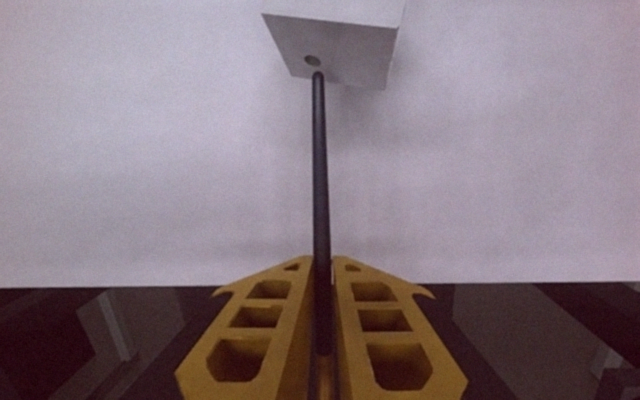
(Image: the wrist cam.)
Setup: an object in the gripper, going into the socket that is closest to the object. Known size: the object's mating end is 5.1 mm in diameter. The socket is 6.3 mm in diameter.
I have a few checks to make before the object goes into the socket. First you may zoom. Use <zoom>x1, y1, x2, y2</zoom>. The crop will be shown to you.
<zoom>260, 30, 380, 150</zoom>
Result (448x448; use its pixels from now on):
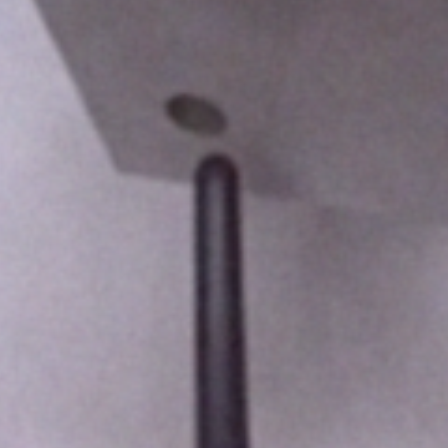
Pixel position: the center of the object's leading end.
[215, 155]
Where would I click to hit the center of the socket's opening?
[196, 116]
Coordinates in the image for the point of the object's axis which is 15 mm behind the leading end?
[219, 316]
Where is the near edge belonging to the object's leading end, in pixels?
[219, 146]
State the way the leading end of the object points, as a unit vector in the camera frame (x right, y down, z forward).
[-0.03, -0.99, -0.11]
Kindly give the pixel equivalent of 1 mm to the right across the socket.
10.5
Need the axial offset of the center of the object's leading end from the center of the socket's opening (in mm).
3
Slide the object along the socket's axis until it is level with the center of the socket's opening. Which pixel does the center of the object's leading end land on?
[223, 124]
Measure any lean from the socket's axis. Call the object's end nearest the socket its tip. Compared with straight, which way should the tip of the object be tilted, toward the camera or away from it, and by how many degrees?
Away from the camera, 5.2°
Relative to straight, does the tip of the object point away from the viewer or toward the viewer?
toward
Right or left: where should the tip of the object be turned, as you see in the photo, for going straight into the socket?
right
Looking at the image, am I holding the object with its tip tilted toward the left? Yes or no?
Yes
